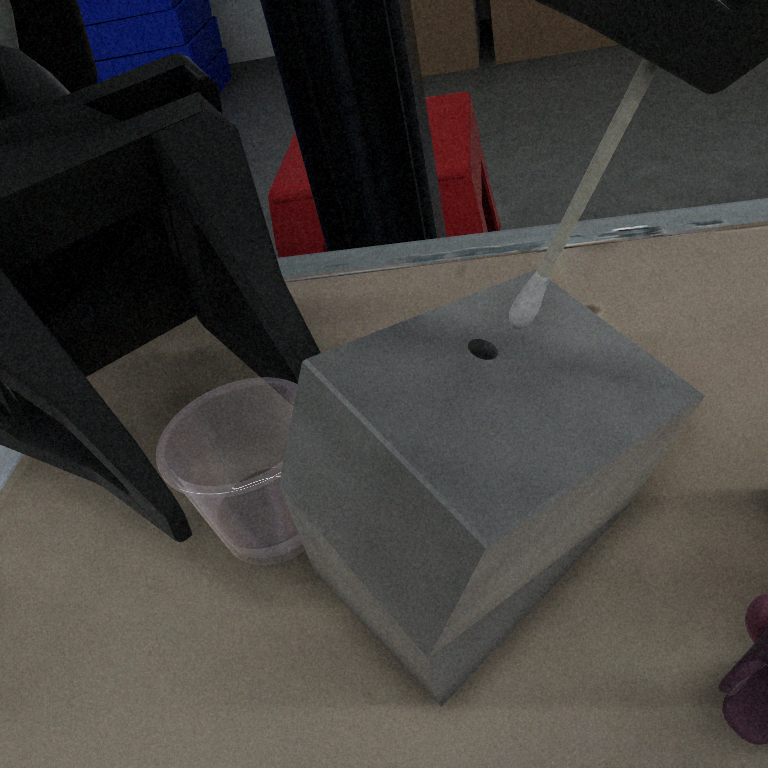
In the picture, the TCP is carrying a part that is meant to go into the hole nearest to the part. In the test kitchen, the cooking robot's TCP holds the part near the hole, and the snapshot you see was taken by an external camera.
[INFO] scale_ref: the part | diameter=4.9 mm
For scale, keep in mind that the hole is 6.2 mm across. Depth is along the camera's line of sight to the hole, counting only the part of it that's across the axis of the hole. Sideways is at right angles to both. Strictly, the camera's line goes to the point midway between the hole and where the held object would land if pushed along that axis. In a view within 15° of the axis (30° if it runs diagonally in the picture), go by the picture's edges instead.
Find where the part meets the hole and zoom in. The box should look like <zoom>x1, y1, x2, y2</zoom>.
<zoom>360, 200, 590, 430</zoom>
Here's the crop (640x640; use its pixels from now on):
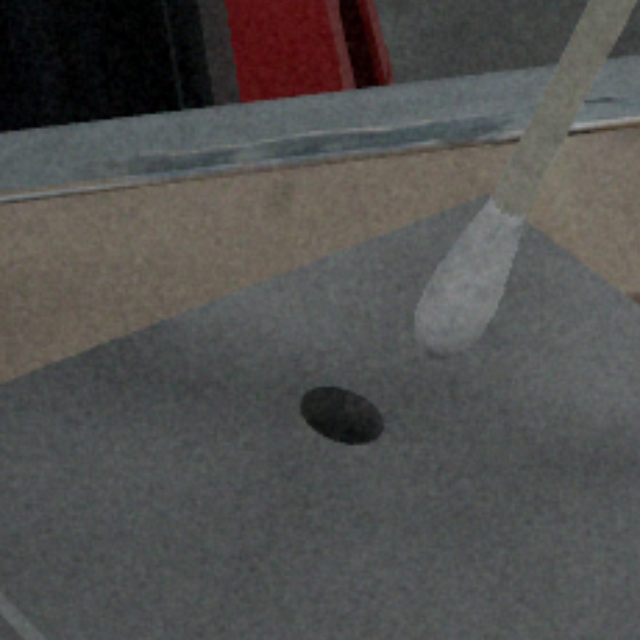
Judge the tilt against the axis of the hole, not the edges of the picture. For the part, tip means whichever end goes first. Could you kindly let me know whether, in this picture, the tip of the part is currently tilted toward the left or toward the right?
The tip is tilted toward the left.
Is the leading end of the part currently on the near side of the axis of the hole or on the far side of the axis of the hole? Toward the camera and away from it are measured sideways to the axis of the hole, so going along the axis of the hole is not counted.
Far side
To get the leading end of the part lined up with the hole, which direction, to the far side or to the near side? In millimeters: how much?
2 mm to the near side
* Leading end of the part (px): x=432, y=354
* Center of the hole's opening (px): x=341, y=415
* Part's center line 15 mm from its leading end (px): x=515, y=191
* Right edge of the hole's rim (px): x=383, y=431
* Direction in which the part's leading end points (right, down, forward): [-0.23, 0.64, 0.73]
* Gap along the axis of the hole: 6 mm
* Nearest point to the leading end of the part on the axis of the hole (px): x=367, y=349
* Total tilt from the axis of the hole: 6 degrees
